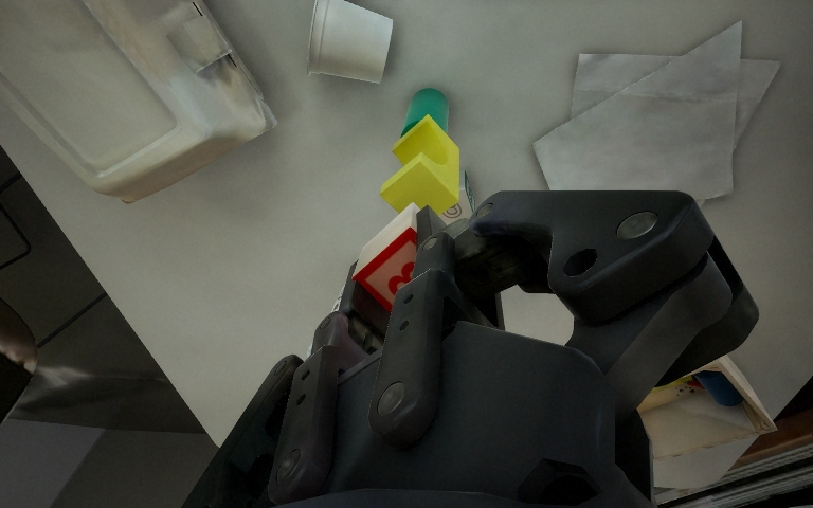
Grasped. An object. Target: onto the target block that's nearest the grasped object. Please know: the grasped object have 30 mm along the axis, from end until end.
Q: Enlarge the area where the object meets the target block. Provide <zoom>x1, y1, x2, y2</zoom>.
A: <zoom>330, 70, 560, 300</zoom>
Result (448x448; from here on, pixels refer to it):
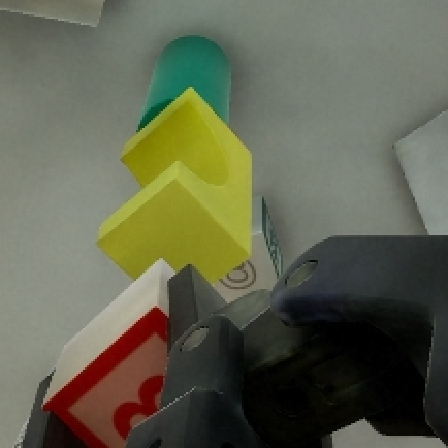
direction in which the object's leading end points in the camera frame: [0.04, -0.40, 0.92]
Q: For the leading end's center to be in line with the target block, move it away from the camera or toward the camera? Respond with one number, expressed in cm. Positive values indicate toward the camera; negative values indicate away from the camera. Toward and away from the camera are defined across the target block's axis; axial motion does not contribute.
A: 0.20
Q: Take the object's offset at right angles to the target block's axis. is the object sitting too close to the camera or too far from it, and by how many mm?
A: too far from the camera, 2.0 mm
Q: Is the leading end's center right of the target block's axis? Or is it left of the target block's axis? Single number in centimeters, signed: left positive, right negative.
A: -0.03
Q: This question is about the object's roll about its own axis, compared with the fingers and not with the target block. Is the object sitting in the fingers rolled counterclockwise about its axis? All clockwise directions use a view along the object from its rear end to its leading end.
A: yes
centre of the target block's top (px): [172, 250]
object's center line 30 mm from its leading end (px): [153, 412]
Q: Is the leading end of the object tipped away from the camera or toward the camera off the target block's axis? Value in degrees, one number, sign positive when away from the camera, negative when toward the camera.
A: 16
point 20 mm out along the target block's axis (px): [165, 294]
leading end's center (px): [158, 350]
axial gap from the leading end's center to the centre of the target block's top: 3.89 cm
